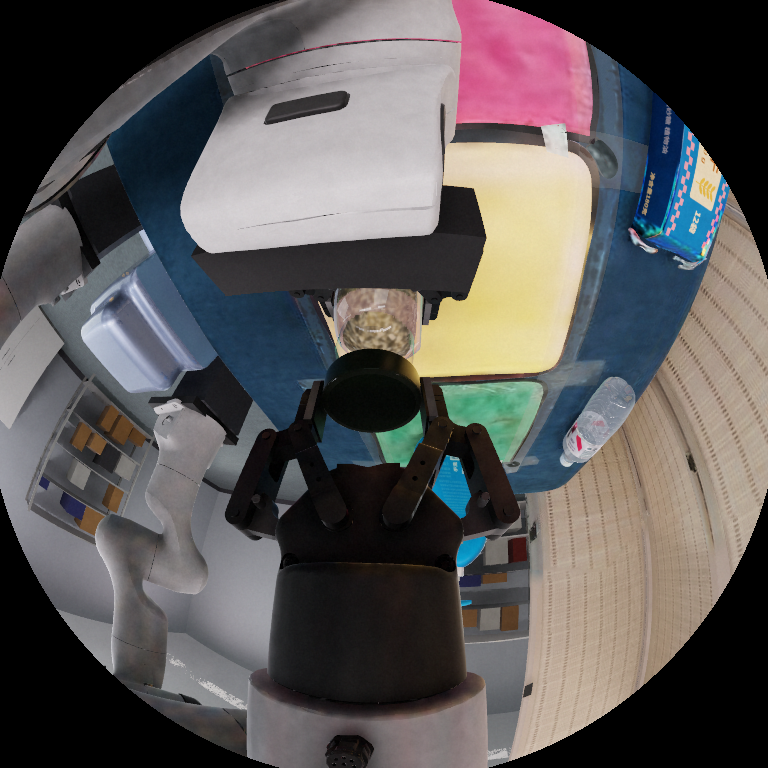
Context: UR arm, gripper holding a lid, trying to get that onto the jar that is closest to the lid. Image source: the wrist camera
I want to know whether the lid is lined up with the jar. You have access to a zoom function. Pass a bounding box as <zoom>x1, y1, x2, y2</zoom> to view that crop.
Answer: <zoom>320, 300, 460, 440</zoom>
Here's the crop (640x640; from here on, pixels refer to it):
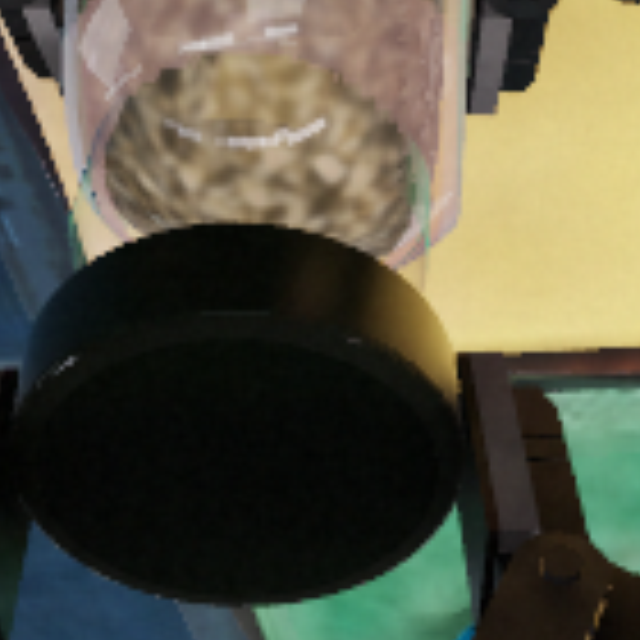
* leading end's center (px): (239,389)
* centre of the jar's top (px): (252,217)
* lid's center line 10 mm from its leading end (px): (237,439)
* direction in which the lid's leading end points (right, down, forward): [-0.01, -0.72, 0.69]
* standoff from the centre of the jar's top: 38.3 mm
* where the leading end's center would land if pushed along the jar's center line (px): (267,217)
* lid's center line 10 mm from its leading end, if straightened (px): (230,442)
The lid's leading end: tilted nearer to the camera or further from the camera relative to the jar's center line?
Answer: further
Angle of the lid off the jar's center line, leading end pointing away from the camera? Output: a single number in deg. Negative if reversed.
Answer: 4.4
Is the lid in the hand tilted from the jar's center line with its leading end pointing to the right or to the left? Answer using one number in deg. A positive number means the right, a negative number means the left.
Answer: -5.3
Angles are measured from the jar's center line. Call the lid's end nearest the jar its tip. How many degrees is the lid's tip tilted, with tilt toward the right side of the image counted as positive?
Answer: -5.3°
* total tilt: 6.9°
